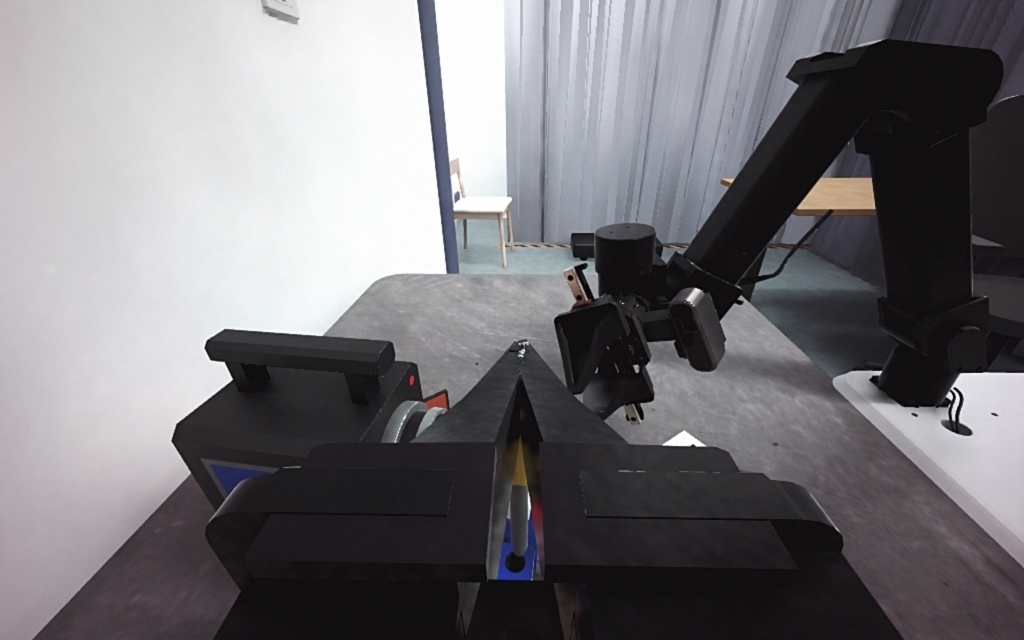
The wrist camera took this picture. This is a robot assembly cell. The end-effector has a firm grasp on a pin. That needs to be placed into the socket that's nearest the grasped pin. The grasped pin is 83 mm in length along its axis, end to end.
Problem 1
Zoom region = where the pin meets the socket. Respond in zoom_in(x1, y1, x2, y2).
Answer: zoom_in(460, 490, 580, 610)
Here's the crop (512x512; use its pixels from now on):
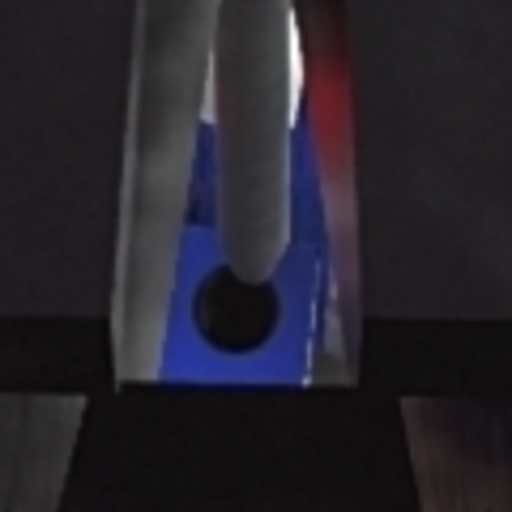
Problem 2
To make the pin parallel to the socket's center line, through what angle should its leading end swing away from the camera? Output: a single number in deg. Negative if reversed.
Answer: 0
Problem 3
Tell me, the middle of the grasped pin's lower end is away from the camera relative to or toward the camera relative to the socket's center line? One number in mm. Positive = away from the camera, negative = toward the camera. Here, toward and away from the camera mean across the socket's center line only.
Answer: -3.7
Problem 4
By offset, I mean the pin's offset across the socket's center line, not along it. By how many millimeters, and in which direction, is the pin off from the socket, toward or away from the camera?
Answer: 3.7 mm toward the camera
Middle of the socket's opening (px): (235, 308)
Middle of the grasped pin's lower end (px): (253, 263)
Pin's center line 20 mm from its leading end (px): (252, 139)
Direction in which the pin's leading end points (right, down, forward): [0.01, 0.88, 0.48]
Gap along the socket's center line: 14.6 mm
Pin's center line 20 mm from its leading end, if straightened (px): (251, 140)
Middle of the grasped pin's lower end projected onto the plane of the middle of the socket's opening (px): (254, 345)
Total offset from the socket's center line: 4.1 mm
